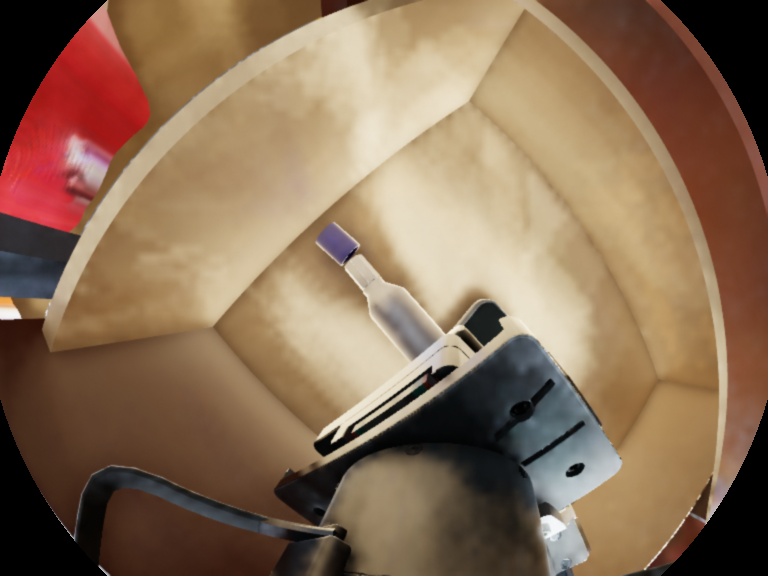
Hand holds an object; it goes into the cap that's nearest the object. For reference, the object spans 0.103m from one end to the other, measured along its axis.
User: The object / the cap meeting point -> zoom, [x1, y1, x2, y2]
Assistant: [300, 210, 420, 330]
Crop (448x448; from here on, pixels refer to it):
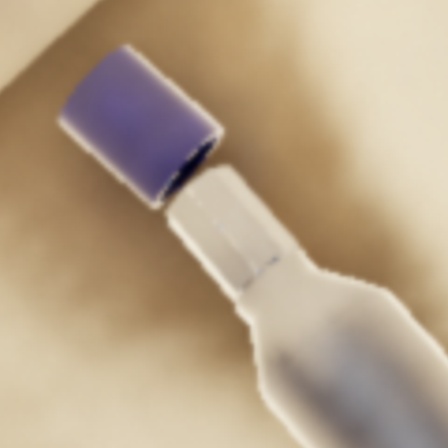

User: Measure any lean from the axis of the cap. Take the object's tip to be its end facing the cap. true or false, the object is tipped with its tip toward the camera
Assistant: false

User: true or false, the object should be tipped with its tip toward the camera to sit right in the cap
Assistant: true

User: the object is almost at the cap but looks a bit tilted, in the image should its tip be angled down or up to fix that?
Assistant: its tip should be angled down.

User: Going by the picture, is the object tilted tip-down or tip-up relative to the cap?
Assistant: tip-up

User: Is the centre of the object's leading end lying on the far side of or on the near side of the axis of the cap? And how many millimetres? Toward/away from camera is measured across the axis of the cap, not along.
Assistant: Can't tell exactly from this view: somewhere between 15 mm to the near side and 5 mm to the far side. A closer look or another angle would help.

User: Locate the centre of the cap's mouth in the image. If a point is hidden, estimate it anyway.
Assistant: (188, 168)

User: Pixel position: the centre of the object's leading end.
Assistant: (198, 194)

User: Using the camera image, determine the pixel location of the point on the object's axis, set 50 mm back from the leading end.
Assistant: (400, 427)

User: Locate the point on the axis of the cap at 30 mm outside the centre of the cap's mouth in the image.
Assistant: (321, 286)

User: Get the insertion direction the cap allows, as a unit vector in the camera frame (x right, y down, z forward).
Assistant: [-0.75, -0.66, -0.04]

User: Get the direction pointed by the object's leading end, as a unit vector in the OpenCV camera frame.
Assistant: [-0.64, -0.73, 0.22]

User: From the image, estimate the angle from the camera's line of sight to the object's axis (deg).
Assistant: 69.1°

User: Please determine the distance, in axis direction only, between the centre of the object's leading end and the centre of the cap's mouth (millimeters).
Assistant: 5 mm

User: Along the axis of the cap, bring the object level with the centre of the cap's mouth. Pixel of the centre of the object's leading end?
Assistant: (177, 175)
